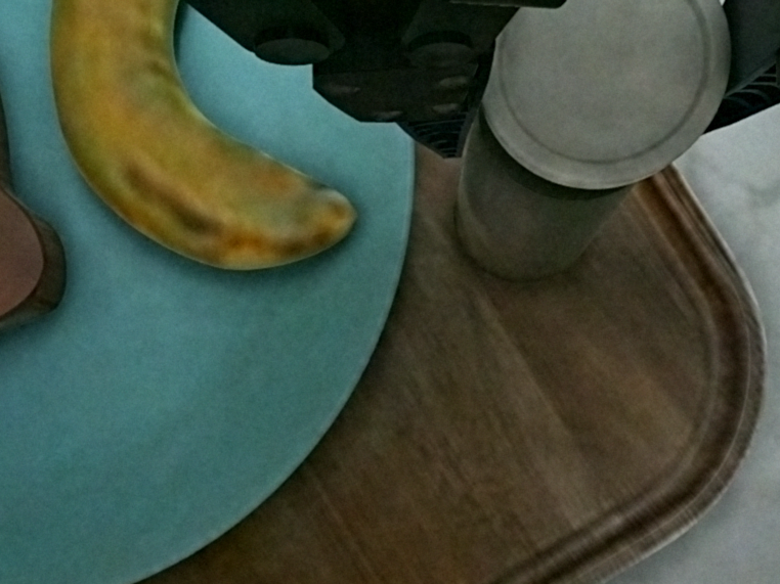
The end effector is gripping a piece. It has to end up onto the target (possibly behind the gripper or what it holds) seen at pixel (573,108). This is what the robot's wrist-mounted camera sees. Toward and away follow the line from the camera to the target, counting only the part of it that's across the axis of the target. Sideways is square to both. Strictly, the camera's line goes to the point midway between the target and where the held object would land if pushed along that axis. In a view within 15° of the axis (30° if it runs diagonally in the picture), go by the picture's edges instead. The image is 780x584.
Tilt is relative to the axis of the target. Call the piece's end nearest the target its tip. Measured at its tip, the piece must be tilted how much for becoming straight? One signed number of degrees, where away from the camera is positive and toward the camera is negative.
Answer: -3°
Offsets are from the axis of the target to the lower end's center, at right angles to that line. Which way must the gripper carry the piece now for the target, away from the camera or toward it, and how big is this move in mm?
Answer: Away from the camera, 2.6 mm.
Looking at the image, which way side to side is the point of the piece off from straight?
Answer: Left
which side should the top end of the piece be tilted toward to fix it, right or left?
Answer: left
